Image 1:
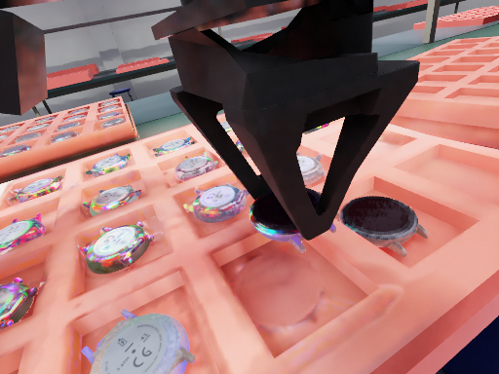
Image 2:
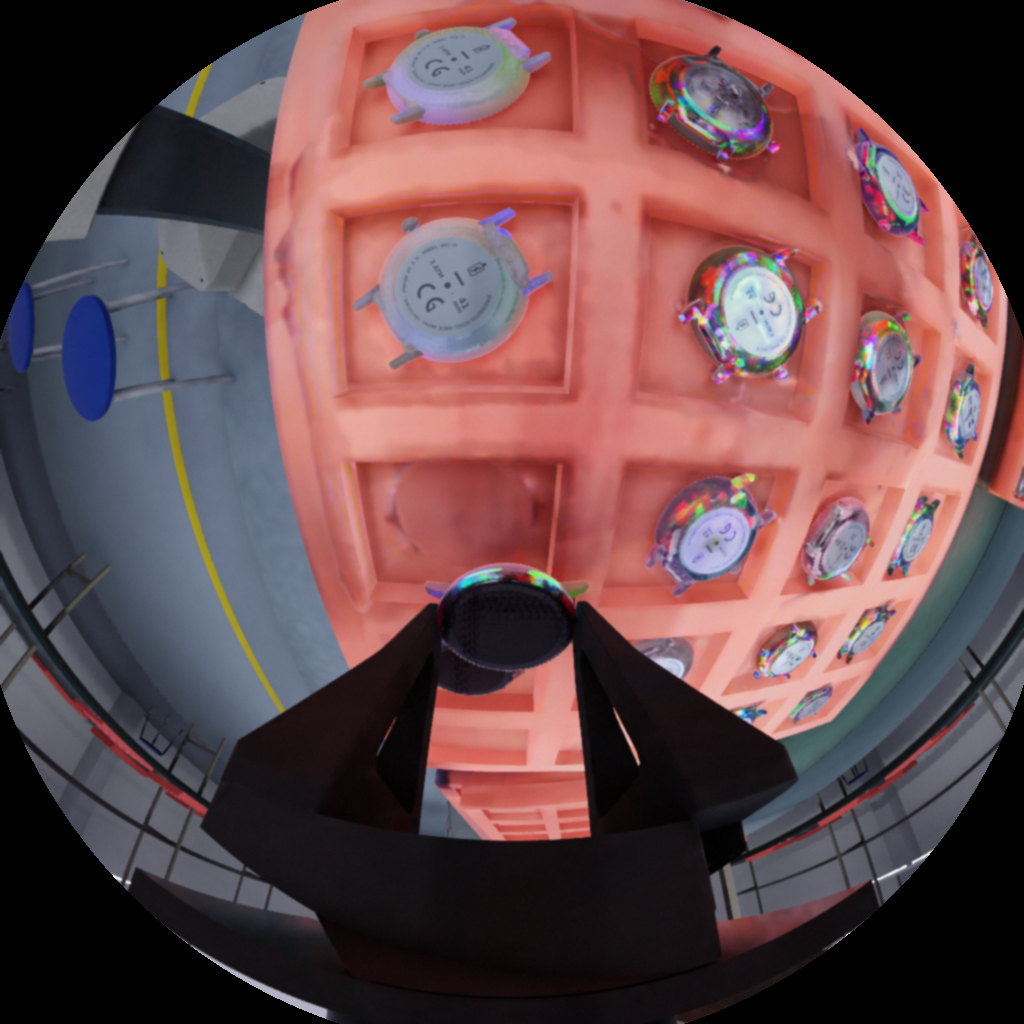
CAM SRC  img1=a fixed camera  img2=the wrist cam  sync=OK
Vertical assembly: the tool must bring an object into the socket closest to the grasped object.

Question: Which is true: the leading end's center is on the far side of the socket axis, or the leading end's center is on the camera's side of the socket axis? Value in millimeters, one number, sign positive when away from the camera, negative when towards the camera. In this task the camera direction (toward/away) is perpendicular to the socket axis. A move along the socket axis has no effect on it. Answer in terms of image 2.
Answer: 14.2
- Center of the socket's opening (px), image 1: (285,269)
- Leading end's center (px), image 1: (289,220)
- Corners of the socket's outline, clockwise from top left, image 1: (212,254), (291,215), (380,288), (274,361)
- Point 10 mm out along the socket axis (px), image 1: (283,255)
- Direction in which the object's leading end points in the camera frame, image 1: [0.19, 0.83, 0.52]
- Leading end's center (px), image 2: (507,607)
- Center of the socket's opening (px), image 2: (449,542)
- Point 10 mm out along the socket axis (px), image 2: (444,560)
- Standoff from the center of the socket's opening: 10.9 mm
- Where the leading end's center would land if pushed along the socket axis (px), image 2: (508,585)
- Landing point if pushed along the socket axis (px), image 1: (290,235)
